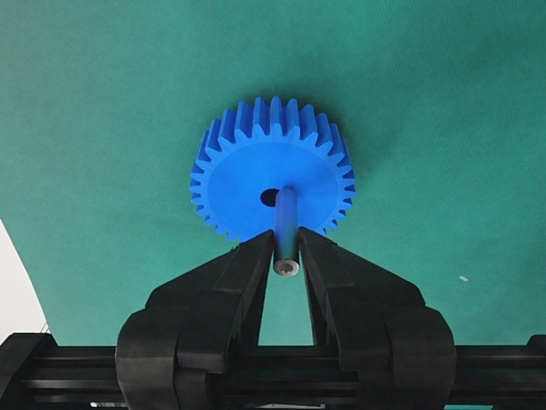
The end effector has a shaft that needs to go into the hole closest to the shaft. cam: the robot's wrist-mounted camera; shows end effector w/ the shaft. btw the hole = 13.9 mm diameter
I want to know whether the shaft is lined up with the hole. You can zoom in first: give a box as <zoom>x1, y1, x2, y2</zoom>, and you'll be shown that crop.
<zoom>240, 140, 360, 260</zoom>
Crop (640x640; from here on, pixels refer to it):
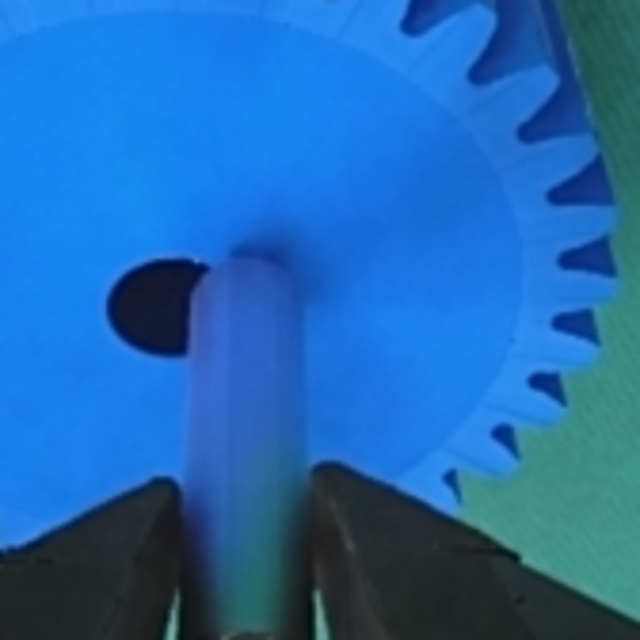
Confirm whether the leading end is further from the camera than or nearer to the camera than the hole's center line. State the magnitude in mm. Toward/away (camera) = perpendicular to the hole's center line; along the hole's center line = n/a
Nearer, 4.4 mm
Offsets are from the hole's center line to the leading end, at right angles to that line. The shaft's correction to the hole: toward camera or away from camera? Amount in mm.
Away from camera, 4.4 mm.
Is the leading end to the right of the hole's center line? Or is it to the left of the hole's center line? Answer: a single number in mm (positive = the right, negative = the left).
8.1
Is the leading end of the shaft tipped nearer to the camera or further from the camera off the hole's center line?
Further
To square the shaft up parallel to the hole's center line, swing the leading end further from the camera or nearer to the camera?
Nearer
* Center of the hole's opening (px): [173, 309]
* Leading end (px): [247, 302]
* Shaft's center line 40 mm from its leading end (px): [246, 570]
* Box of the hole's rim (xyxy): [110, 261, 236, 355]
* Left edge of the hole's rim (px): [109, 311]
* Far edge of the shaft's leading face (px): [247, 347]
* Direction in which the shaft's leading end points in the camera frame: [0.03, -0.62, 0.79]
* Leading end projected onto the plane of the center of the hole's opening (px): [246, 277]
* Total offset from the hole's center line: 9.2 mm
